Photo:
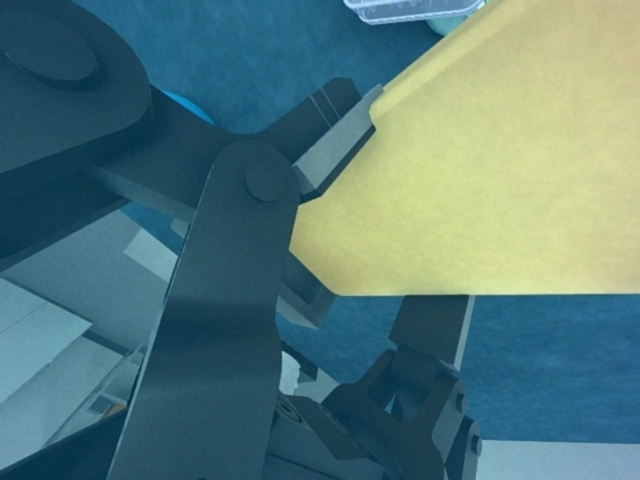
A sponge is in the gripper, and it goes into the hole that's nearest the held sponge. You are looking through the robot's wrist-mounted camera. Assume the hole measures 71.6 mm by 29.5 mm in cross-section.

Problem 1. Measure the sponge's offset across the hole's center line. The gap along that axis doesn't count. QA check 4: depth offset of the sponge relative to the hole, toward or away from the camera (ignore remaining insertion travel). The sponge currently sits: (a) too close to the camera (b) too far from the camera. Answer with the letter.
b
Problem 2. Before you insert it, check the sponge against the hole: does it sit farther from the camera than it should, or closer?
Farther
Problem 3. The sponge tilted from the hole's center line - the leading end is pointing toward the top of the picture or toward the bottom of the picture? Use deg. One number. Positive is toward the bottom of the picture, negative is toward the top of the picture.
+2
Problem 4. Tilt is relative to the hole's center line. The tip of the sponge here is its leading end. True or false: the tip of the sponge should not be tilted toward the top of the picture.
False
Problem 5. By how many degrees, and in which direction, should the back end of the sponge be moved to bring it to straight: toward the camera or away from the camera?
4°, toward the camera
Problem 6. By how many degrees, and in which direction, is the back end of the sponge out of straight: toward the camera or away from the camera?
4°, away from the camera
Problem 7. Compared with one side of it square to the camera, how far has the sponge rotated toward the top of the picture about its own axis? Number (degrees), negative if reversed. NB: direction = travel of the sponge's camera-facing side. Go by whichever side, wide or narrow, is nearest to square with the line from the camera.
-32
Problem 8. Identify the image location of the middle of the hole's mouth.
(284,253)
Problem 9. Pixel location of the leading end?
(306,239)
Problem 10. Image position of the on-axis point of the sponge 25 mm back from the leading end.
(341,228)
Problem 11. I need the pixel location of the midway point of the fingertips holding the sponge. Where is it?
(409,209)
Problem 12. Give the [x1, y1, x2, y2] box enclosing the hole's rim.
[221, 195, 329, 306]
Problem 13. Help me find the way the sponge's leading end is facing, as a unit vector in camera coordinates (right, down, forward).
[-0.68, 0.20, 0.70]
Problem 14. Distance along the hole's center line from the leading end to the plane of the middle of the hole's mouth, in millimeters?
22 mm
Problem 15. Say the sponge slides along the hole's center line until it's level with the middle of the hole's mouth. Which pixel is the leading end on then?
(286,245)
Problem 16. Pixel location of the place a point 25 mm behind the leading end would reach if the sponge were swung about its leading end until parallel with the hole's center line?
(339,230)
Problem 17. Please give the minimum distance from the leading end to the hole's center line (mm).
5 mm
